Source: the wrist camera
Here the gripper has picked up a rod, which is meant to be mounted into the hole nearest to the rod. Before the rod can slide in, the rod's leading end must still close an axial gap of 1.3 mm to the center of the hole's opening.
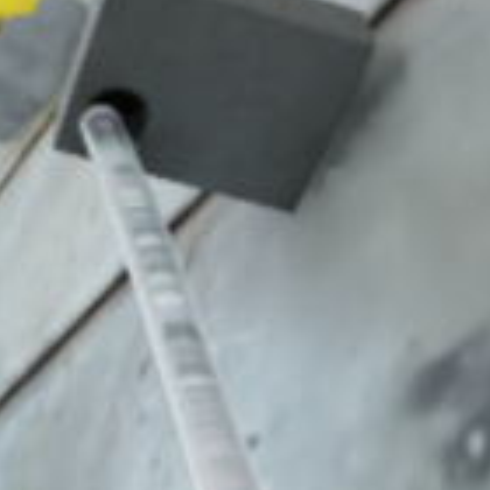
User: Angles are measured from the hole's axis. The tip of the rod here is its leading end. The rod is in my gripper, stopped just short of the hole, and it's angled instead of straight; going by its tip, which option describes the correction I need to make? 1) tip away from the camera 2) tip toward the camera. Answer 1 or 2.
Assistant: 2
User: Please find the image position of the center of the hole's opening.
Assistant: [116, 117]
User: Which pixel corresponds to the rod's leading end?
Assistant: [100, 122]
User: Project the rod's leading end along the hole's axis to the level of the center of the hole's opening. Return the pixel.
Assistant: [100, 120]
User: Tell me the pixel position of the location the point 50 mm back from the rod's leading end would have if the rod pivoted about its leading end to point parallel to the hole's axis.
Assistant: [94, 259]
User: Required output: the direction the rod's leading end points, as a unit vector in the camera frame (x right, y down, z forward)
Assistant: [-0.19, -0.47, 0.86]
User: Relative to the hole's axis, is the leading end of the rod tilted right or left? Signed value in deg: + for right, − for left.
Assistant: -9
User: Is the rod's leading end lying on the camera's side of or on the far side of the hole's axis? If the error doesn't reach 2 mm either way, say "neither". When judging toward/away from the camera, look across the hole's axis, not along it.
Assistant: neither
